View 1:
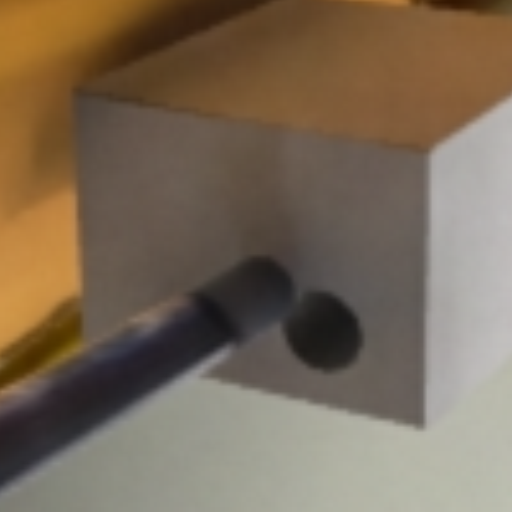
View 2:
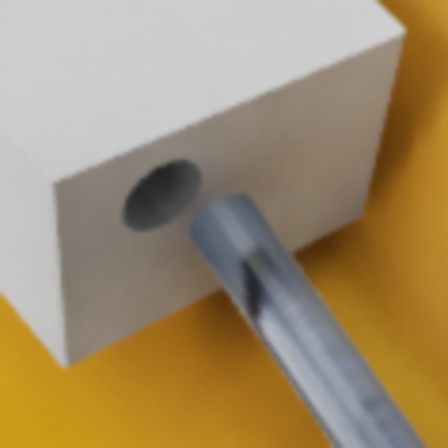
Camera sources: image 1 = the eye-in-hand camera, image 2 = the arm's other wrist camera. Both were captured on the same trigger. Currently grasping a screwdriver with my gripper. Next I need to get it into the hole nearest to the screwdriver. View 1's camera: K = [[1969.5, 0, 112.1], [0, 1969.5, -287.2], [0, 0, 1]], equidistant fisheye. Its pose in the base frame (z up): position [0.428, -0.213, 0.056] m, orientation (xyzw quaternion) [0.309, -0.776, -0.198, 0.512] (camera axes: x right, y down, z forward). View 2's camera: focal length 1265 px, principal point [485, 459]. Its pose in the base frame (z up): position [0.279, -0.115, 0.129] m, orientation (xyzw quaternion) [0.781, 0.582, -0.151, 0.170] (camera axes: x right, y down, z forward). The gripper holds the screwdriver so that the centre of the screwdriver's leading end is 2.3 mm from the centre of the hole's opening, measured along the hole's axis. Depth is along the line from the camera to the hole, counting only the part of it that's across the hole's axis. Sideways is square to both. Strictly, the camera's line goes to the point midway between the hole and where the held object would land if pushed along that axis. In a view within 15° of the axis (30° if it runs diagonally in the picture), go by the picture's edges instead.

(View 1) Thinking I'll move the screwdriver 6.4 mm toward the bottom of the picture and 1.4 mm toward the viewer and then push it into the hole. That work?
No. Tilt the screwdriver's tail end 6.8 degrees away from the viewer, pivoting on its leading end. Then make that move, and guide it straight in.
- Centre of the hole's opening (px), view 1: [321, 331]
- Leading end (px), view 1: [261, 291]
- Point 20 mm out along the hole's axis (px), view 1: [206, 413]
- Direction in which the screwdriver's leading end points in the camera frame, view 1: [0.51, -0.02, 0.86]
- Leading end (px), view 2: [221, 218]
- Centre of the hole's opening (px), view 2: [162, 196]
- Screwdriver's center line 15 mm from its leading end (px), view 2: [305, 338]
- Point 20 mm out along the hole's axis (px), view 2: [295, 345]
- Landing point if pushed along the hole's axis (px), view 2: [207, 202]
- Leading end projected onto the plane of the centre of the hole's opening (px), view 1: [273, 283]
